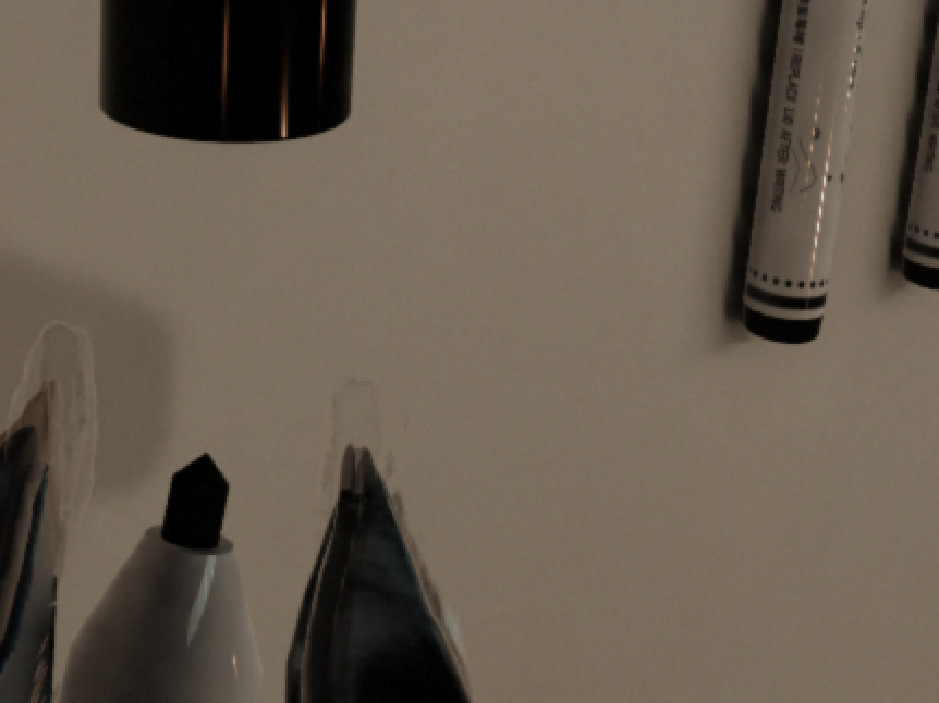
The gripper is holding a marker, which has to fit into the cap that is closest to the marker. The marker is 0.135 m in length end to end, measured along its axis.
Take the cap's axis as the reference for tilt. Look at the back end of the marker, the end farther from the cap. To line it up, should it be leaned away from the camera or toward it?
Away

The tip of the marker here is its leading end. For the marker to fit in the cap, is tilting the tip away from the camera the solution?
No

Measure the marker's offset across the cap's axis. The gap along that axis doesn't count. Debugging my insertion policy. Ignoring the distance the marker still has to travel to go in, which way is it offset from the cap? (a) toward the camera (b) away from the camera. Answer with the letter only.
b

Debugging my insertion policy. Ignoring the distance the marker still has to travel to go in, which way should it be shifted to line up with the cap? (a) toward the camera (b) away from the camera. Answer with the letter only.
a

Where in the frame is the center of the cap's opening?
[225, 107]

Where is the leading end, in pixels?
[206, 452]

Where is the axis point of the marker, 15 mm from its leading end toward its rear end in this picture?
[164, 670]

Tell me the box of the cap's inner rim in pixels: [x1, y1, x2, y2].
[111, 77, 337, 140]

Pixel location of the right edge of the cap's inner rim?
[338, 111]

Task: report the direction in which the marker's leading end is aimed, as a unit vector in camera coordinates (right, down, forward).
[0.19, -0.98, -0.03]

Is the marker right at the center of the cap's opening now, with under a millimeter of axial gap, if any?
No

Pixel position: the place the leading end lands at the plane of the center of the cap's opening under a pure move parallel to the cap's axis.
[220, 80]

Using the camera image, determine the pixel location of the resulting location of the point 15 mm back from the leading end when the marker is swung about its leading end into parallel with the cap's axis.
[199, 650]
